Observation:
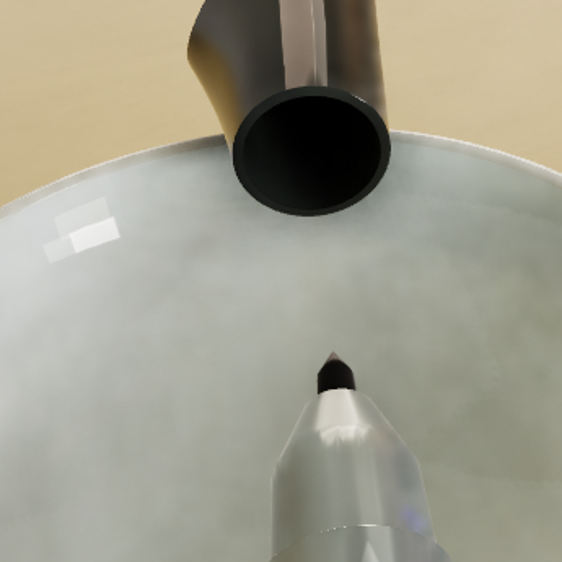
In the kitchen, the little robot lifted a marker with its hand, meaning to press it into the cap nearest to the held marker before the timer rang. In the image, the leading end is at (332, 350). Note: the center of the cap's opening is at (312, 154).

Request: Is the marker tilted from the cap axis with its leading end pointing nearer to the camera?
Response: yes
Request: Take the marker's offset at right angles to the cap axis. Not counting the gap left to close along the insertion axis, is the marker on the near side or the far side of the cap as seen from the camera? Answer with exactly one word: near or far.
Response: near
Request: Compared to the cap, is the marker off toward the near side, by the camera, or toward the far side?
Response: Toward the near side, 3.4 mm.
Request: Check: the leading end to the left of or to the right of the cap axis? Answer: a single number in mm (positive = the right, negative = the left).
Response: 0.0
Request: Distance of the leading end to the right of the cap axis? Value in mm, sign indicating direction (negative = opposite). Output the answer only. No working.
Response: 0.0
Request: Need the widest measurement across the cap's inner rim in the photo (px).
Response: 138
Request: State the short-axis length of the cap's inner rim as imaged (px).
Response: 112
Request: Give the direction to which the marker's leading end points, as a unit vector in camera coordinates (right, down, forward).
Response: [-0.12, -0.80, 0.59]
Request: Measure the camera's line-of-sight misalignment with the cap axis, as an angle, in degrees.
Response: 36.0
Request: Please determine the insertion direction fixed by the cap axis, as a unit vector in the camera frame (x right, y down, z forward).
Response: [-0.12, -0.76, 0.64]
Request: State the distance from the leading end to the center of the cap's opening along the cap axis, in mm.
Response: 32.6
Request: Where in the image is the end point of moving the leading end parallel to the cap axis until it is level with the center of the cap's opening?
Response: (308, 126)
